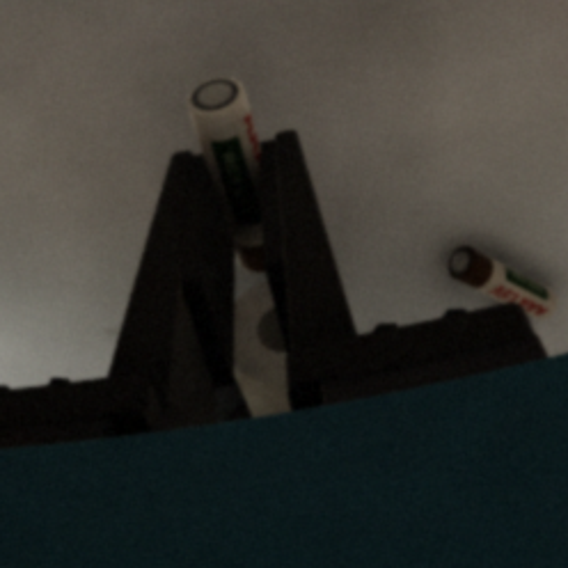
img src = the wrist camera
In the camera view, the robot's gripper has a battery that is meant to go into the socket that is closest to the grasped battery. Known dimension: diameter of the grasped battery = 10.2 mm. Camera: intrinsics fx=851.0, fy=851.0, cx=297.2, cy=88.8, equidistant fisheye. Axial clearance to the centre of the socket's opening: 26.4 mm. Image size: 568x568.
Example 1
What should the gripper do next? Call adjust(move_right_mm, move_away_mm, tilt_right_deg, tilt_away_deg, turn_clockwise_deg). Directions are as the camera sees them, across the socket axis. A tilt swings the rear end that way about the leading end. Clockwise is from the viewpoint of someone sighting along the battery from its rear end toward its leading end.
adjust(-0.1, 0.0, 0, -1, 0)
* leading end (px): (264, 258)
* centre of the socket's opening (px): (285, 327)
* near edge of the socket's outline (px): (292, 350)
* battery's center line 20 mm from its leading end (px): (244, 192)
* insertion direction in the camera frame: [0.16, 0.75, 0.65]
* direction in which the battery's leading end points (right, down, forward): [0.16, 0.76, 0.63]
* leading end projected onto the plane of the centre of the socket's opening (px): (285, 327)
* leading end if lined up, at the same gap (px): (263, 258)
